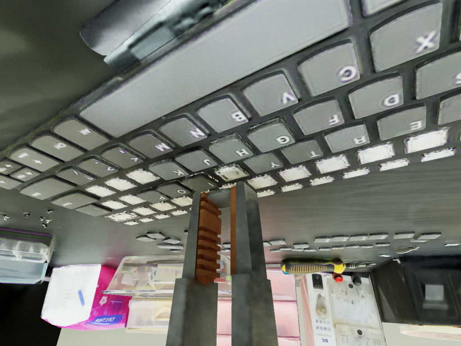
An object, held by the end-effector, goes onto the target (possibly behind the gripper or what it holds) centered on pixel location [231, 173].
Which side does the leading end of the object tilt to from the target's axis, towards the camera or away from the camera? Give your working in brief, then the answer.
If it were straight, the object would be seen about 66° from end-on
It's seen about 63° from end-on
Its rear end leans 66 - 63 = 3° towards the camera, so its leading end points away from the camera
Answer: away
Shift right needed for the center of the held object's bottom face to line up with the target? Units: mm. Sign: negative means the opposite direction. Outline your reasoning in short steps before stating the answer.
Leading end at [226, 196], target at [231, 173]
Gap along the axis ≈ 12.8 mm
Pushed straight on, it lands at [226, 173]
Its miss has a component of 4.6 px left
Scale that way ≈ 1.94 px/mm
Offset = 4.6 / 1.94 = 2.4 mm
Answer: 2.4
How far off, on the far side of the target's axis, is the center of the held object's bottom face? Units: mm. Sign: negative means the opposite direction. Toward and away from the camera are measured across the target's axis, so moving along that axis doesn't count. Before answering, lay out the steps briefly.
Leading end at [226, 196], target at [231, 173]
Gap along the axis ≈ 12.8 mm
Pushed straight on, it lands at [226, 173]
Its miss has a component of 0.3 px towards the camera
Scale that way ≈ 0.93 px/mm
Offset = 0.3 / 0.93 = 0.3 mm
Answer: -0.3
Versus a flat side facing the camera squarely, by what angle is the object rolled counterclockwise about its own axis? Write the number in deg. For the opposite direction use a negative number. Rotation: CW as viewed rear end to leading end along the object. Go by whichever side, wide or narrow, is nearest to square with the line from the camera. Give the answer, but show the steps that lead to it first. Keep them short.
Across its leading end, its midline runs from [212, 199] to [240, 193]
Square to the camera, that would run from [210, 195] to [241, 197]
So it's rolled about 30° counterclockwise
Answer: 30
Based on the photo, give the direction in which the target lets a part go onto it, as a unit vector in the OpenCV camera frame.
[0.02, -0.88, 0.48]
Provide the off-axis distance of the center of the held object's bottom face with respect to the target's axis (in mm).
2.4
